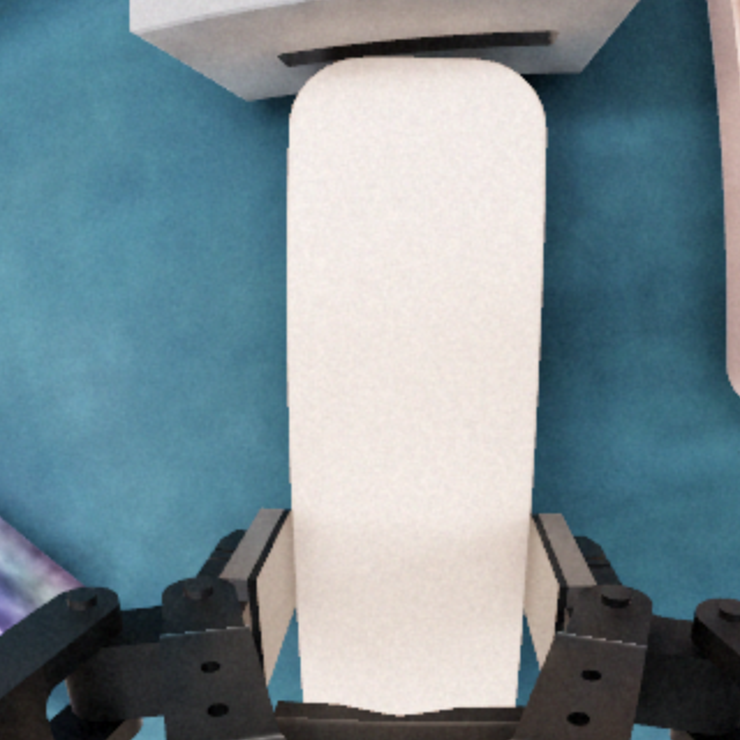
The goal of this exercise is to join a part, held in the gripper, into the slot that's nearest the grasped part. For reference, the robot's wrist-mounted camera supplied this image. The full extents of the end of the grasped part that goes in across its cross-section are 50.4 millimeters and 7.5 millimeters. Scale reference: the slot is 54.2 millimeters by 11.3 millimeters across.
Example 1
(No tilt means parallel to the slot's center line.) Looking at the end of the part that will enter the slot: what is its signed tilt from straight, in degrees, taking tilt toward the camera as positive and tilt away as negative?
-2°
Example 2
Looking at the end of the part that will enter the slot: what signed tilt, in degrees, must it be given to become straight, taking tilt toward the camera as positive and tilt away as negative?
2°
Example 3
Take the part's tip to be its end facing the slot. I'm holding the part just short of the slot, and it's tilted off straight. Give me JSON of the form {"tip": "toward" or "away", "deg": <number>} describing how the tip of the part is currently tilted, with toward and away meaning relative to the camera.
{"tip": "away", "deg": 2}
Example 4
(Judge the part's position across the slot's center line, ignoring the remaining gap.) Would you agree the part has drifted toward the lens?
No
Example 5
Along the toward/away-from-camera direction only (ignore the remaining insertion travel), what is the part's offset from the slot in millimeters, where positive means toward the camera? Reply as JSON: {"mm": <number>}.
{"mm": -3.0}
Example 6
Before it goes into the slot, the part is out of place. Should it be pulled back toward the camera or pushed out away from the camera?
Pulled back
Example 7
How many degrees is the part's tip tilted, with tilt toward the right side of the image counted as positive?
5°
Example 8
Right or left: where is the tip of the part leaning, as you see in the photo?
right
